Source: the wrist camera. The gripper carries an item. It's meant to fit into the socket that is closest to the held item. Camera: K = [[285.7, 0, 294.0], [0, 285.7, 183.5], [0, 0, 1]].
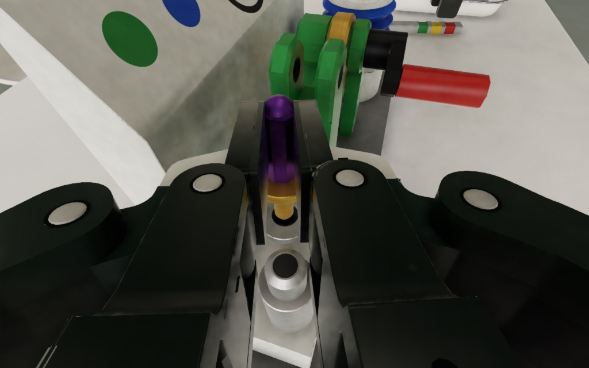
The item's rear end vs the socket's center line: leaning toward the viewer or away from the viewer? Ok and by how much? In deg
away, 2 degrees

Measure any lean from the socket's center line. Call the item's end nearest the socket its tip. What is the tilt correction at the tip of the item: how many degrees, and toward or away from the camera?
2° away from the camera

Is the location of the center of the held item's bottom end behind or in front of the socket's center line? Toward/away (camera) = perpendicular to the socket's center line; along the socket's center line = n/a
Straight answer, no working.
in front

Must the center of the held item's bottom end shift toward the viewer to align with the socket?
no

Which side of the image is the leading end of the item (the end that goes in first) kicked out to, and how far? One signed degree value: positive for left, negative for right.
2°
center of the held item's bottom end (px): [284, 215]
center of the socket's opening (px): [285, 214]
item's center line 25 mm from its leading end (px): [282, 177]
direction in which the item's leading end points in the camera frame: [0.00, 0.65, 0.76]
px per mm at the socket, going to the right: 2.1
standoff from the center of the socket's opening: 8.2 mm
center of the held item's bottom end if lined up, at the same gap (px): [284, 204]
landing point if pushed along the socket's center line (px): [285, 224]
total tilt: 3 degrees
